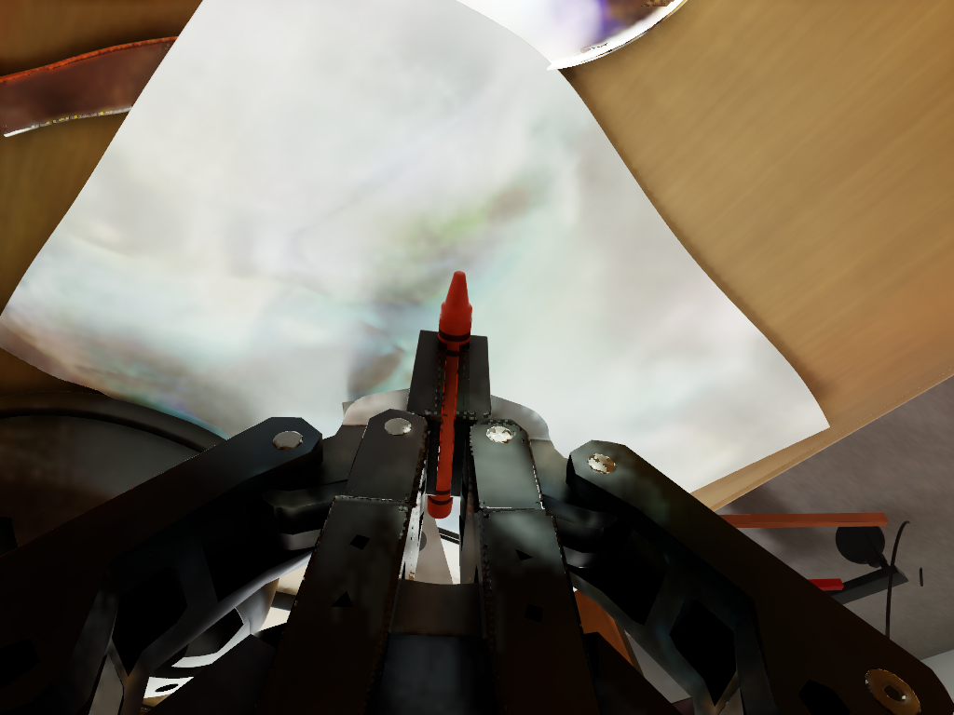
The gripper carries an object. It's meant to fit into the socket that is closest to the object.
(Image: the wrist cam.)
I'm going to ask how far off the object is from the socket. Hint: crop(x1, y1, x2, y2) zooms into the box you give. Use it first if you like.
crop(340, 410, 520, 590)
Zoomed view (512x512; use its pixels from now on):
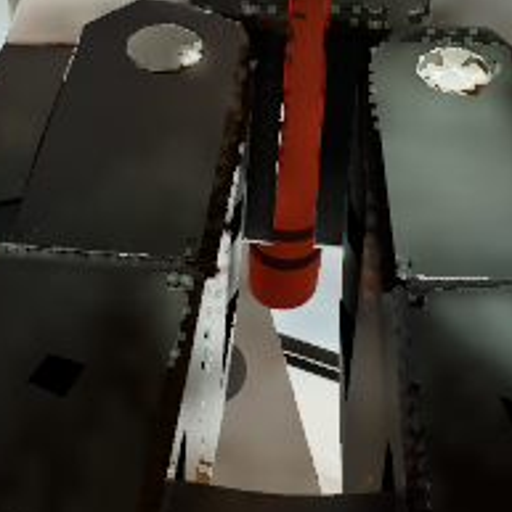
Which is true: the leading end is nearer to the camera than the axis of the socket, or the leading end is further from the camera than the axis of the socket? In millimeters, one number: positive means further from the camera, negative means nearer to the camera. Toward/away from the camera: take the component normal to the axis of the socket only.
-0.2
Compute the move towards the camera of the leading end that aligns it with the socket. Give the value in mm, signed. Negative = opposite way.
-0.2
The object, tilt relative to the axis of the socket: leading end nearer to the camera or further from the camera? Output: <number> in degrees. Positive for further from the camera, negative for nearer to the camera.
-6
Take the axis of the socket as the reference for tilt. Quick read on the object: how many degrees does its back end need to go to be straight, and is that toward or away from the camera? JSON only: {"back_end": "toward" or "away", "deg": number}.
{"back_end": "toward", "deg": 6}
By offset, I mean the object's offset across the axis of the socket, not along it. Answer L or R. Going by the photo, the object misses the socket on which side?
R
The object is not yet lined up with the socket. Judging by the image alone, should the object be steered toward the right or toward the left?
Toward the left
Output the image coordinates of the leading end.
(282, 284)
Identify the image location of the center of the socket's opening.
(206, 370)
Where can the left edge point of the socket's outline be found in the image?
(165, 368)
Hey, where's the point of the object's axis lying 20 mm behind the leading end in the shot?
(293, 155)
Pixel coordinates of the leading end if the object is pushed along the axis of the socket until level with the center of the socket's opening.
(274, 374)
